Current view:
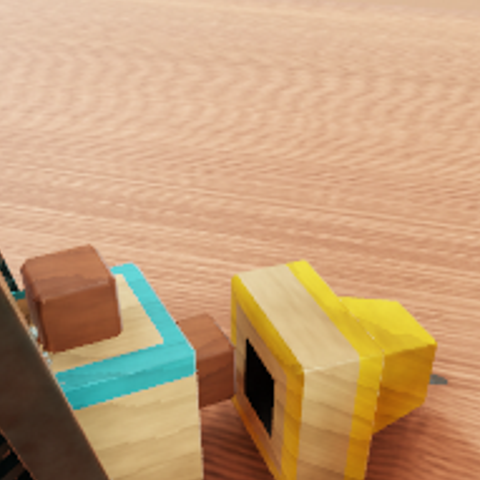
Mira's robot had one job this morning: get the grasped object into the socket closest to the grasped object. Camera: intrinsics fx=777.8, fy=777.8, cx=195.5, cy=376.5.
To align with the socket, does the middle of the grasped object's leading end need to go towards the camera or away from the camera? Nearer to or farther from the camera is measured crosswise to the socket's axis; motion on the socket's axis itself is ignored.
Towards
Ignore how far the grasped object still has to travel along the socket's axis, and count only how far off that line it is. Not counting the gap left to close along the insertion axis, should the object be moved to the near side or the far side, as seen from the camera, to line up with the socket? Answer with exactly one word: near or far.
near
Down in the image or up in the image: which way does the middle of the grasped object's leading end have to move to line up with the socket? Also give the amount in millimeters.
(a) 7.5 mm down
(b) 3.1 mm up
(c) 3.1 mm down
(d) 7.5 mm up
a
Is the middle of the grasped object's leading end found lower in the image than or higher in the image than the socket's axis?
Higher
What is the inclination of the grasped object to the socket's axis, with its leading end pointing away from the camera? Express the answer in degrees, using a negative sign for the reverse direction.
1.6
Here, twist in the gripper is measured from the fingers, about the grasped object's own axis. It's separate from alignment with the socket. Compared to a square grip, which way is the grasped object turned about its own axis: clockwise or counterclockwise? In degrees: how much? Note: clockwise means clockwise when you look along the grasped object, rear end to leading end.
0.9° clockwise
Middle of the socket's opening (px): (258, 387)
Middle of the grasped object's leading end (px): (224, 354)
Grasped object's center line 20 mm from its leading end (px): (125, 383)
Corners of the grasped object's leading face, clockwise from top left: (209, 307), (238, 345), (240, 401), (212, 362)
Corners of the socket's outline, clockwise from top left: (245, 335), (275, 381), (271, 440), (243, 393)
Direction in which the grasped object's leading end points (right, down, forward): [0.93, -0.28, 0.26]
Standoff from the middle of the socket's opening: 2.9 mm
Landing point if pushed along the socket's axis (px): (239, 351)
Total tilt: 4.0°
